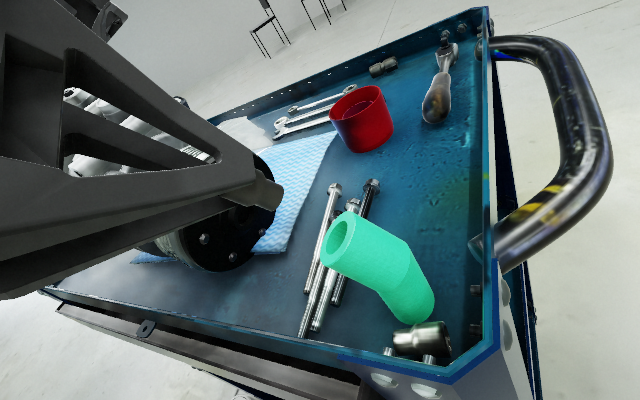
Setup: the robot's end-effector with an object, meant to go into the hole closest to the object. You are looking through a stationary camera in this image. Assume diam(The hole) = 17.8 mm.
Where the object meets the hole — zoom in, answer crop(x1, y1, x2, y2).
crop(210, 110, 390, 290)
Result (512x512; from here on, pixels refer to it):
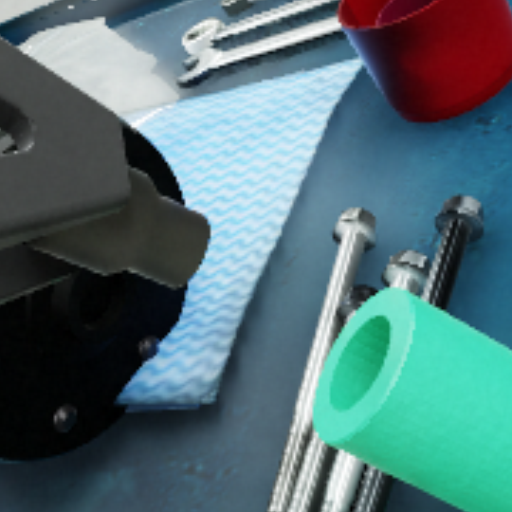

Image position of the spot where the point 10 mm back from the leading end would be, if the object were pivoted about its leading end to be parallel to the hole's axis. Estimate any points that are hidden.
(134, 222)

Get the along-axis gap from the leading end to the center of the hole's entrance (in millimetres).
34.0 mm

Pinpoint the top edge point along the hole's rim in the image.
(383, 315)

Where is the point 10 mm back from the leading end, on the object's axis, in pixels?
(134, 228)

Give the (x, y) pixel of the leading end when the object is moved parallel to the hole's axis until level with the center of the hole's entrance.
(366, 346)

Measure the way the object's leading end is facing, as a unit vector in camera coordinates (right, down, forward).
[0.79, 0.36, 0.49]

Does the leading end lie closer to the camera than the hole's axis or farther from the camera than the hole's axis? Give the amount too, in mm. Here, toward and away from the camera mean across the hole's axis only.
Farther, 0.5 mm

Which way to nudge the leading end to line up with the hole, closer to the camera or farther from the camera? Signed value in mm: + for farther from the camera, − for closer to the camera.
-0.5

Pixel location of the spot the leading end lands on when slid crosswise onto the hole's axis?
(182, 269)

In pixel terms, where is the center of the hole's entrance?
(359, 362)

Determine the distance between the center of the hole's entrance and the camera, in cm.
14.6 cm

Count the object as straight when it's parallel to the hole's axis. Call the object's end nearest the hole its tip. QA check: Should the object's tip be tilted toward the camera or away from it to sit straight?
The tip should be tilted 12° toward the camera.

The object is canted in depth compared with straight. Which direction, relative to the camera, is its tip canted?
Away from the camera
